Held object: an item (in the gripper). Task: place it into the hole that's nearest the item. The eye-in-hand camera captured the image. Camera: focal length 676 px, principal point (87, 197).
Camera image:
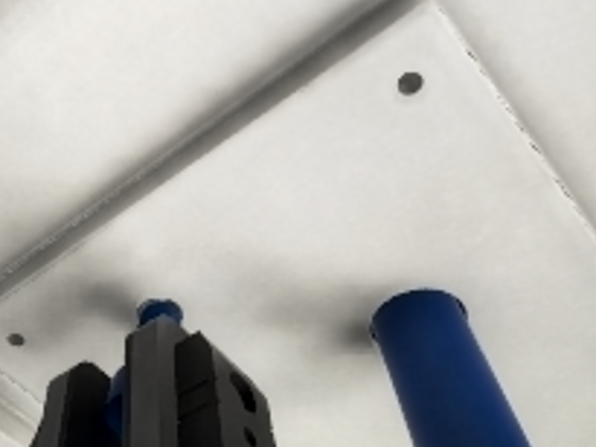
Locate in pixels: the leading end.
(160, 318)
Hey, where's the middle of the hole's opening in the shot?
(159, 315)
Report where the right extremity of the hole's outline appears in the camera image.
(182, 315)
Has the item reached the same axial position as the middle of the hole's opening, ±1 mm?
Yes
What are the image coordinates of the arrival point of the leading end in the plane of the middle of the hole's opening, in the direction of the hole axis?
(160, 315)
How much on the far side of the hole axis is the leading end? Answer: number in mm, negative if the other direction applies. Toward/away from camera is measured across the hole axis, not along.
0.1
